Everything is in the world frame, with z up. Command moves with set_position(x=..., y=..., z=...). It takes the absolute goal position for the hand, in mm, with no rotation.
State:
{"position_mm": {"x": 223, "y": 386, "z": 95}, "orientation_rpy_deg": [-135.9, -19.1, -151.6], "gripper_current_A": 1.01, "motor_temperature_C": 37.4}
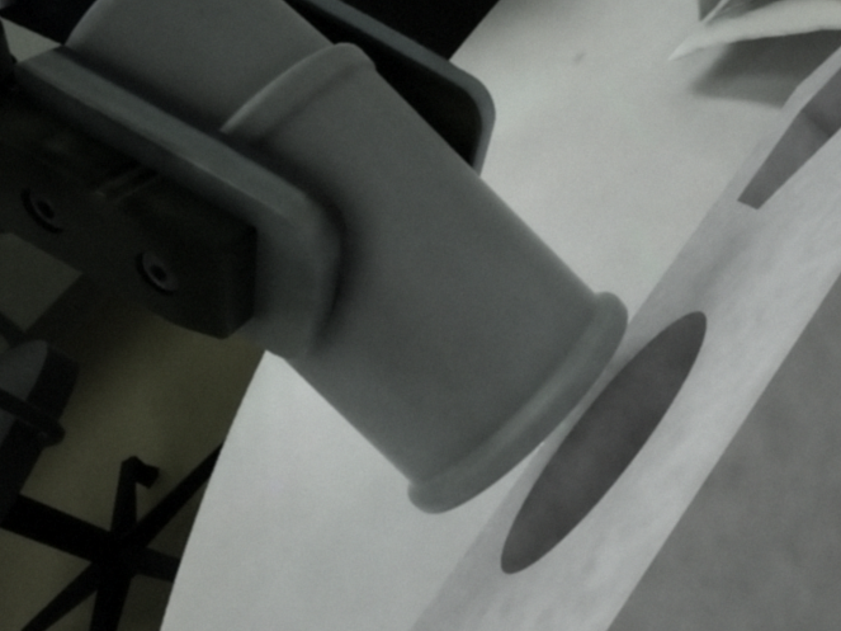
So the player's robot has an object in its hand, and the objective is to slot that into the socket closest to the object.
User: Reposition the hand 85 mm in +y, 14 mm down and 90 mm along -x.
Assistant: set_position(x=133, y=471, z=81)
